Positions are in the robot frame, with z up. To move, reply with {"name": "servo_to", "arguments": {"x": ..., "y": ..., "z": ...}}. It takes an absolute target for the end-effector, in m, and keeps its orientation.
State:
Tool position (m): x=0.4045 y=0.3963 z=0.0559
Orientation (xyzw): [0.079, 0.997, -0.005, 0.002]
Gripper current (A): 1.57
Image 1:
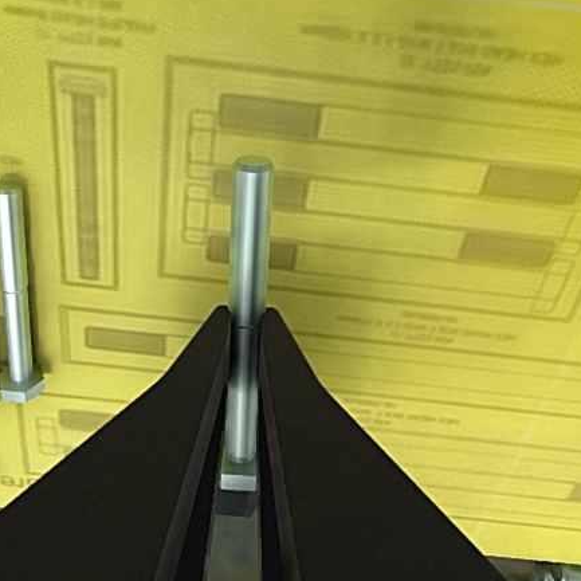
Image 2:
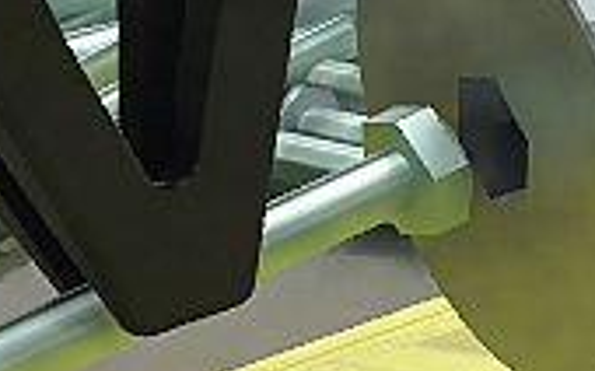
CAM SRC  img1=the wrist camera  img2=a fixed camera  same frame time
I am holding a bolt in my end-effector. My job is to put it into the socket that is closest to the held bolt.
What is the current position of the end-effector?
x=0.4045 y=0.3963 z=0.0559
